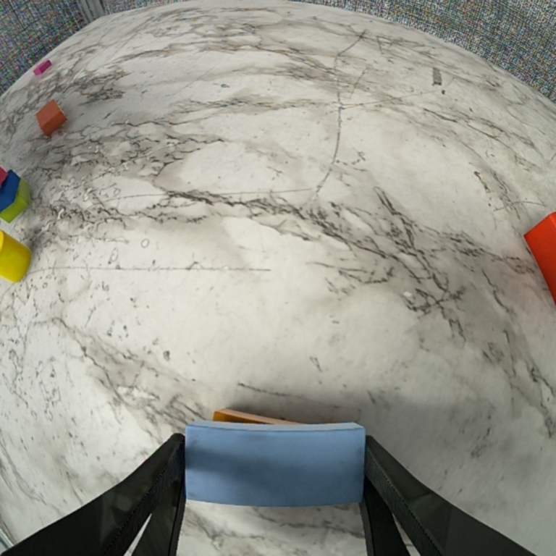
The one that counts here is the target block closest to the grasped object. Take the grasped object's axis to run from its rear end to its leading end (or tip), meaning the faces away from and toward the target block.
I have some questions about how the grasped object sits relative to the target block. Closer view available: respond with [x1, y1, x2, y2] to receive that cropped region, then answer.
[120, 306, 370, 556]
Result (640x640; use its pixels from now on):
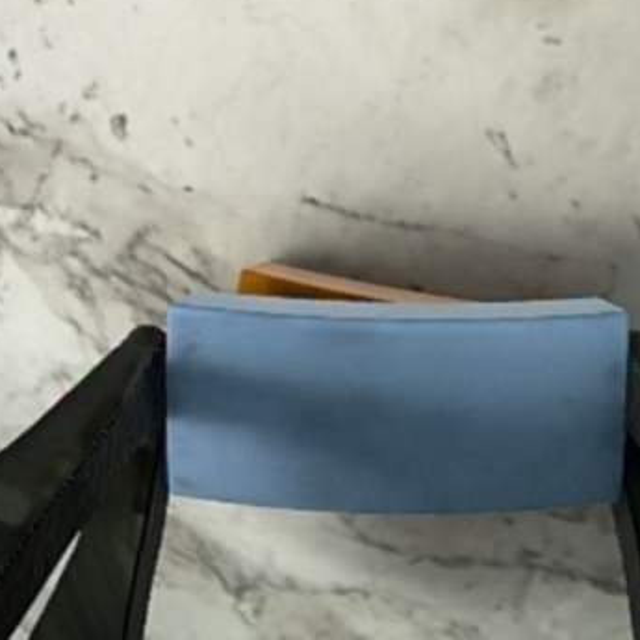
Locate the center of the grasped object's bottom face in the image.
(396, 392)
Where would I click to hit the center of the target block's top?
(401, 388)
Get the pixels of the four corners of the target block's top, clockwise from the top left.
(238, 266), (600, 327), (565, 489), (210, 426)
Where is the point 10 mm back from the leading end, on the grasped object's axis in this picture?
(396, 412)
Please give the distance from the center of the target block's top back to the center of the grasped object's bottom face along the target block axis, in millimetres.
8
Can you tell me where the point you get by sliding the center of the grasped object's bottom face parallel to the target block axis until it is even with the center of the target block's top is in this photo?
(399, 379)
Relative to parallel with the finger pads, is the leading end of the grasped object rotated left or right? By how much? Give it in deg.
0°
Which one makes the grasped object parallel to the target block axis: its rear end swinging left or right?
Left
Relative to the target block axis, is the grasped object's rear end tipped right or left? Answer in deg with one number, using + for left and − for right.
-4
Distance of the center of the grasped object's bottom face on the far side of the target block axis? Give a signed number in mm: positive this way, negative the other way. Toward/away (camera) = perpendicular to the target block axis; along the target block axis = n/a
-2
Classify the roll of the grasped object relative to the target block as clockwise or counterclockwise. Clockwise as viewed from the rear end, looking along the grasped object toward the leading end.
Counterclockwise
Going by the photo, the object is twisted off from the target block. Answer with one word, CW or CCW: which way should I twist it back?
CW
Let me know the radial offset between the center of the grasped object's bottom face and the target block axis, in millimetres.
2
